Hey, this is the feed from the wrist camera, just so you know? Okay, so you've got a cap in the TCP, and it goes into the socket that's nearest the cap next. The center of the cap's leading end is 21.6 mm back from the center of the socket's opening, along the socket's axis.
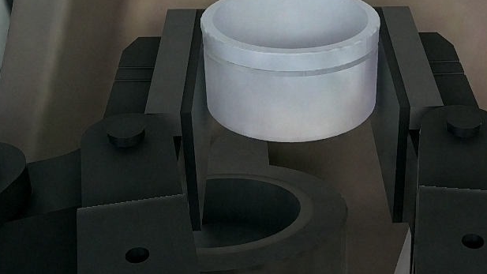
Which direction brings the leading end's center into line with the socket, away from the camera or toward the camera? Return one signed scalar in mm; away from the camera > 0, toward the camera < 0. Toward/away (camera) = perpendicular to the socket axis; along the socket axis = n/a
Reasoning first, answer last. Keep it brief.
Leading end at x=291, y=103, socket at x=217, y=209
Gap along the axis ≈ 21.6 mm
Pushed straight in, it lands at x=294, y=213
Its miss has a component of 7.4 px toward the camera
Scale that way ≈ 2.2 px/mm
Offset = 7.4 / 2.2 = 3.4 mm
=> 3.4

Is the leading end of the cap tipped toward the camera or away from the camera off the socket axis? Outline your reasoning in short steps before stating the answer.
If it were straight, the cap would be seen about 72° from end-on
It's seen about 63° from end-on
Its back end leans 72 - 63 = 9° toward the camera, so its leading end points away from the camera
=> Away

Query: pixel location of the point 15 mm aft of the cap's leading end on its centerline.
x=291, y=26

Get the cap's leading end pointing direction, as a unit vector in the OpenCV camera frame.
[-0.03, 0.89, 0.46]

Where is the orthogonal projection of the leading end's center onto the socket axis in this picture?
x=211, y=100
